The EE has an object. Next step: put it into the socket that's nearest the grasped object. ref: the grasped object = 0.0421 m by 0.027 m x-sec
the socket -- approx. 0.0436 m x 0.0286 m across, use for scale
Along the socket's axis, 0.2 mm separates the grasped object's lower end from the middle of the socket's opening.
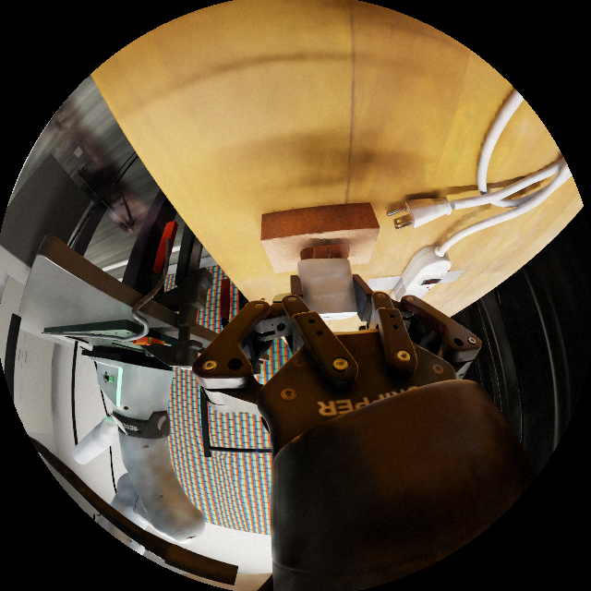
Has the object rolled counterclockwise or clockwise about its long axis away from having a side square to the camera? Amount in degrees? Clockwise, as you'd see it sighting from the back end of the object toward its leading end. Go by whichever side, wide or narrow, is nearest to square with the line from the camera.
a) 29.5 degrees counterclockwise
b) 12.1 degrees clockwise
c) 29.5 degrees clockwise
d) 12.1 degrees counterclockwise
b
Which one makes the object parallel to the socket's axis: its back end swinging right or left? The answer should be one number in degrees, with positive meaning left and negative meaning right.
-1.5
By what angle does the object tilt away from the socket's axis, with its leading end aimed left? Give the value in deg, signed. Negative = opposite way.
-1.5
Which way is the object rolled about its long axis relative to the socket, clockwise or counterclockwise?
Clockwise
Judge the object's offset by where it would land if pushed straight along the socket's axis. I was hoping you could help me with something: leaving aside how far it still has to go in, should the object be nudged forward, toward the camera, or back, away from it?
back
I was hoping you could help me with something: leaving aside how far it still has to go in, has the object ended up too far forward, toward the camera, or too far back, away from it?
forward
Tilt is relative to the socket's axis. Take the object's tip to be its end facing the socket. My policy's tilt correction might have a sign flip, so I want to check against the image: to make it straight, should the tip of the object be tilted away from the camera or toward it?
The tip should be tilted away from the camera.
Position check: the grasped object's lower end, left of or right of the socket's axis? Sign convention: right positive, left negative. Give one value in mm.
-2.7
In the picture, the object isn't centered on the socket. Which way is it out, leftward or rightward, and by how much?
Leftward, 2.7 mm
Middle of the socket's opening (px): (325, 255)
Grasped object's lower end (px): (320, 248)
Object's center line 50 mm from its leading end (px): (327, 307)
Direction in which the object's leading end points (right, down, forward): [-0.06, -0.96, 0.28]
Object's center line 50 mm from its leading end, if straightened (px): (328, 304)
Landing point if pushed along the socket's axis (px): (320, 248)
